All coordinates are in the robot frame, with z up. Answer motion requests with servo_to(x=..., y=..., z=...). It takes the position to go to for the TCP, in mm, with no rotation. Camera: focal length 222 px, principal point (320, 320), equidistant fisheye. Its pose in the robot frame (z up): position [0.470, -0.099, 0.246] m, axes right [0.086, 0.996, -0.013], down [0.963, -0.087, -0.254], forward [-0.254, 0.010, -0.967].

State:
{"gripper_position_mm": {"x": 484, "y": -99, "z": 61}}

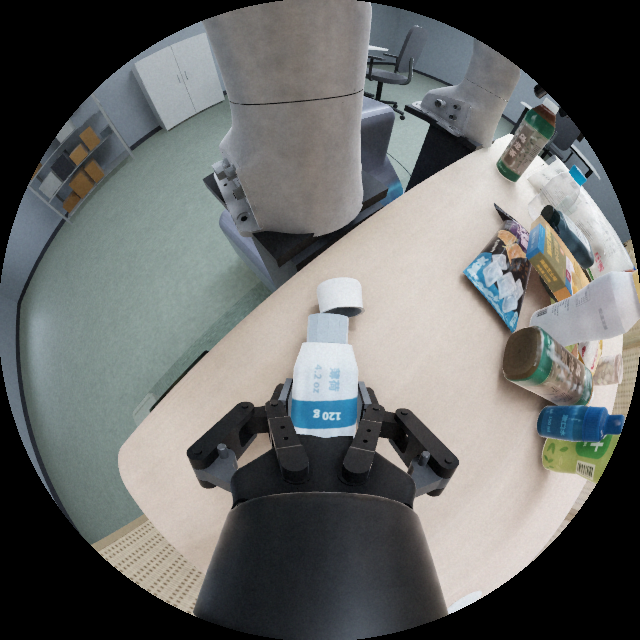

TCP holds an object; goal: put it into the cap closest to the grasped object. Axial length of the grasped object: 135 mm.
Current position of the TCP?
{"x": 484, "y": -99, "z": 61}
